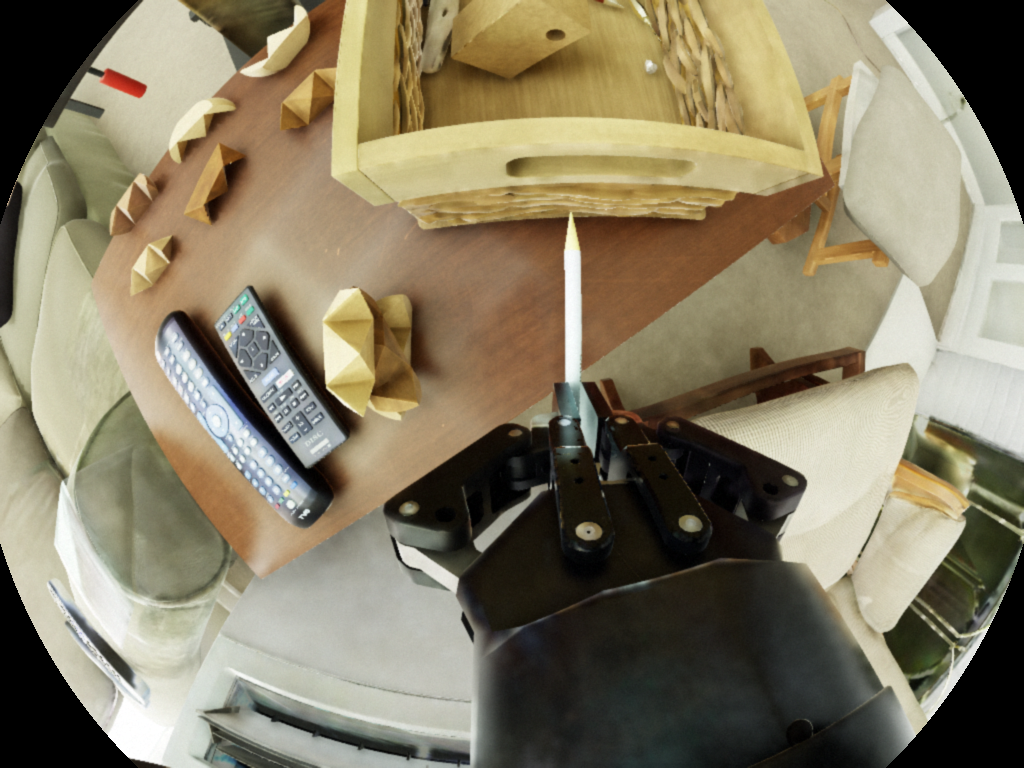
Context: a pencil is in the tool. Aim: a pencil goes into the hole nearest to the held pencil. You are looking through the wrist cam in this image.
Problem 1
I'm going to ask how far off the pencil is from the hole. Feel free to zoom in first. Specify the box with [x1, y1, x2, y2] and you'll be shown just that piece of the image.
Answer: [400, 0, 750, 350]
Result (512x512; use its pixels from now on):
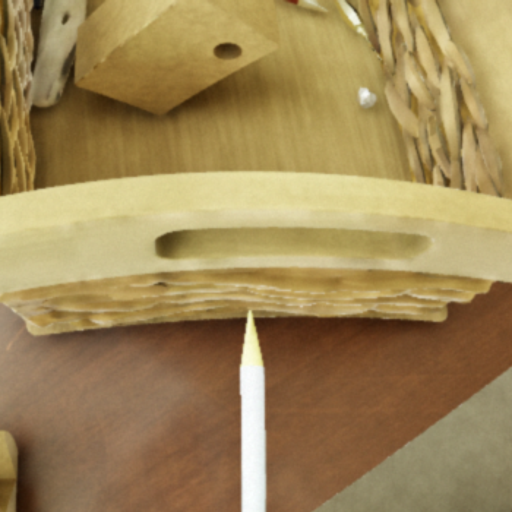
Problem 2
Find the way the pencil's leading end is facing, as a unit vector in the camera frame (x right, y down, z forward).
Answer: [-0.02, -0.98, -0.20]
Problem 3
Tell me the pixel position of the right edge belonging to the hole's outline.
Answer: (242, 50)
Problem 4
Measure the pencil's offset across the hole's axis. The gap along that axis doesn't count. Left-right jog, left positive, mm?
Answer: 2 mm
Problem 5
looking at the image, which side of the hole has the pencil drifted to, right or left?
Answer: right
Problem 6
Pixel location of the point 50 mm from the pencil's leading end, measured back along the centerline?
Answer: (253, 463)
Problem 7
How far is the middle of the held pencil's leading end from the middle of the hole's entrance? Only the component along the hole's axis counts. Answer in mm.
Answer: 111 mm
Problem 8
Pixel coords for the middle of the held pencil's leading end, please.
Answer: (250, 310)
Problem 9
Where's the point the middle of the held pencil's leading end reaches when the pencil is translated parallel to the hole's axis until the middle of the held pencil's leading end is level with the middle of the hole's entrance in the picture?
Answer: (232, 51)
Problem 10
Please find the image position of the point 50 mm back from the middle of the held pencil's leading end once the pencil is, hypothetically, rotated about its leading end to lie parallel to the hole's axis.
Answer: (253, 463)
